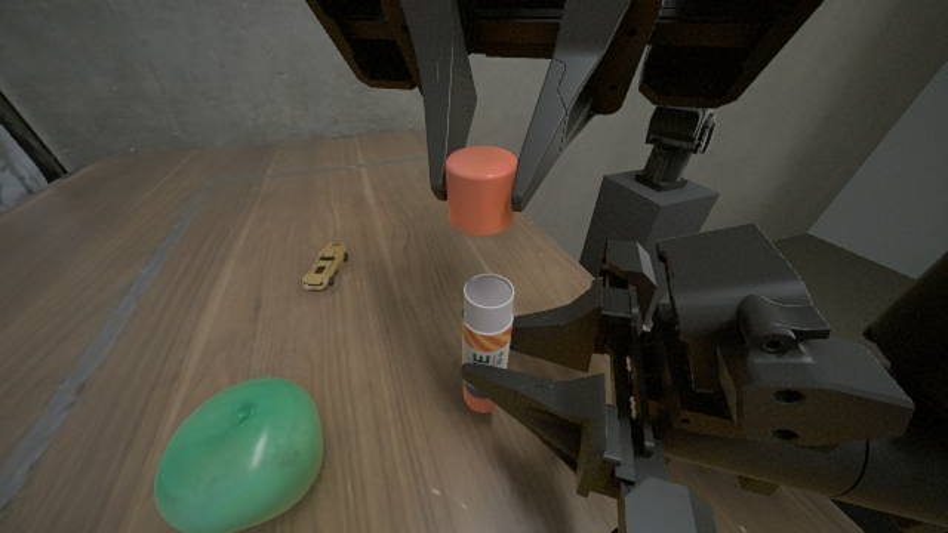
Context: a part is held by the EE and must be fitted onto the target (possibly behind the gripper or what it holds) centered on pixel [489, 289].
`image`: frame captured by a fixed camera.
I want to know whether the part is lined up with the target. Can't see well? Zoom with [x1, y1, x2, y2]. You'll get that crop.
[380, 140, 600, 360]
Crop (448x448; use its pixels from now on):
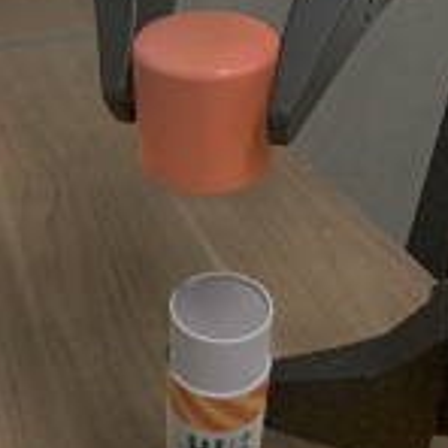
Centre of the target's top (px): (221, 304)
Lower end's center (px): (205, 154)
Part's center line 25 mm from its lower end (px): (206, 37)
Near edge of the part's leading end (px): (203, 194)
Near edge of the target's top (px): (220, 342)
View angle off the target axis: 48°
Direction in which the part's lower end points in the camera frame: [0.02, 0.72, 0.69]
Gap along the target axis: 3.69 cm
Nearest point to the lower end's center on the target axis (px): (228, 168)
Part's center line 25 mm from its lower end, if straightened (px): (209, 32)
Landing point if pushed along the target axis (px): (202, 288)
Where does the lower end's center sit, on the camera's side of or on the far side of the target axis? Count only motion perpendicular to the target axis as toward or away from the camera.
Far side
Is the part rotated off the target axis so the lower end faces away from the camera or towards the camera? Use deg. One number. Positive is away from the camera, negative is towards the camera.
6
